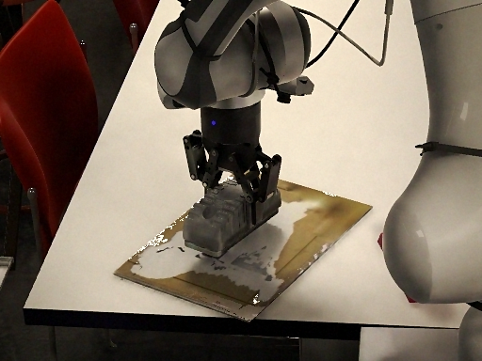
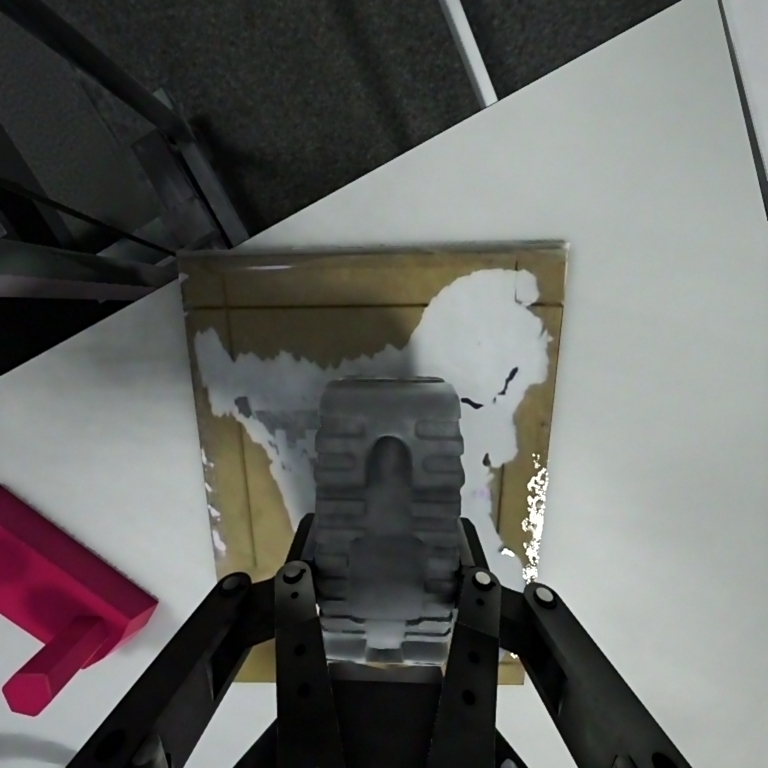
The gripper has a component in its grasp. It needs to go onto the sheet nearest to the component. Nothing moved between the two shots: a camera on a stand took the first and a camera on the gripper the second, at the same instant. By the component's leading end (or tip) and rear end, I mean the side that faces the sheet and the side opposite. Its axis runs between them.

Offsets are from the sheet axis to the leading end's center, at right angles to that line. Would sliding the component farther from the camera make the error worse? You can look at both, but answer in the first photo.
No

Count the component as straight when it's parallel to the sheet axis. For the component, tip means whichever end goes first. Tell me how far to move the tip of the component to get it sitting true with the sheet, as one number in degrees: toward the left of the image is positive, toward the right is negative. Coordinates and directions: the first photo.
-2°

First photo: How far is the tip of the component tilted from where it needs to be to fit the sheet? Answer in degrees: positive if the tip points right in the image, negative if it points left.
-2°

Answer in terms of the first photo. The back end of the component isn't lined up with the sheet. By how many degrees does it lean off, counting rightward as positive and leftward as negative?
+2°

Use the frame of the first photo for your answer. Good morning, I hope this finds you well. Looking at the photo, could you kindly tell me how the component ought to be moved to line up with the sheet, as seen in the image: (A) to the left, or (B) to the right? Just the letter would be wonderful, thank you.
B

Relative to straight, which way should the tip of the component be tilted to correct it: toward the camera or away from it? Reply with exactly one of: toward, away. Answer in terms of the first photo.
away
